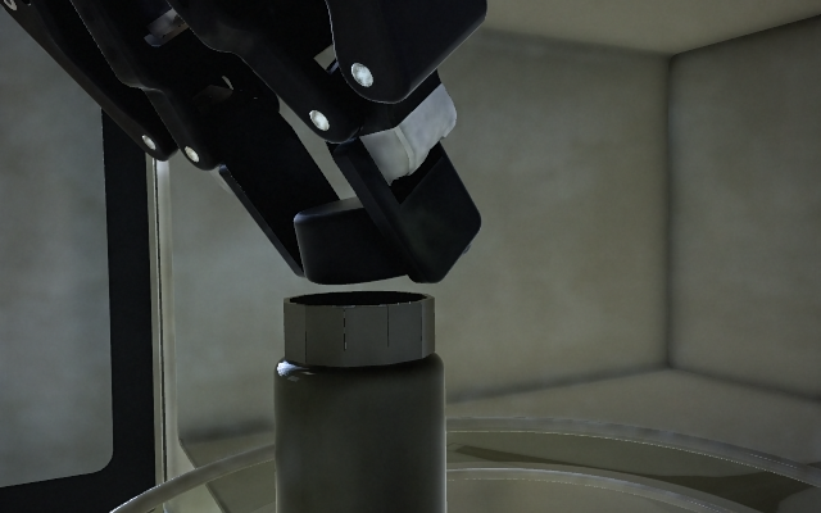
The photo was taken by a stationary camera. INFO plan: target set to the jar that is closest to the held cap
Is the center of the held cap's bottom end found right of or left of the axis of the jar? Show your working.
Lower end at (389, 263), jar at (358, 297)
Gap along the axis ≈ 7.9 mm
Pushed straight on, it lands at (390, 294)
Its miss has a component of 32.1 px right
Scale that way ≈ 4.0 px/mm
Offset = 32.1 / 4.0 = 8.0 mm
=> Right
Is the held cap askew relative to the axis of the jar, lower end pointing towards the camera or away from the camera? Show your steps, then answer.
If it were straight, the held cap would be seen about 87° from end-on
It's seen about 80° from end-on
Its rear end leans 87 - 80 = 7° towards the camera, so its lower end points away from the camera
=> Away
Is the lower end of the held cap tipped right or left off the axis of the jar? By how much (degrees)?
Right, 10 degrees
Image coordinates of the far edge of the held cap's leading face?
(386, 251)
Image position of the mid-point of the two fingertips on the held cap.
(392, 255)
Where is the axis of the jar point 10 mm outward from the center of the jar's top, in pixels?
(357, 257)
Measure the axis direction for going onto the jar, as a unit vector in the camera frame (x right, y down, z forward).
[0.02, 1.00, 0.05]
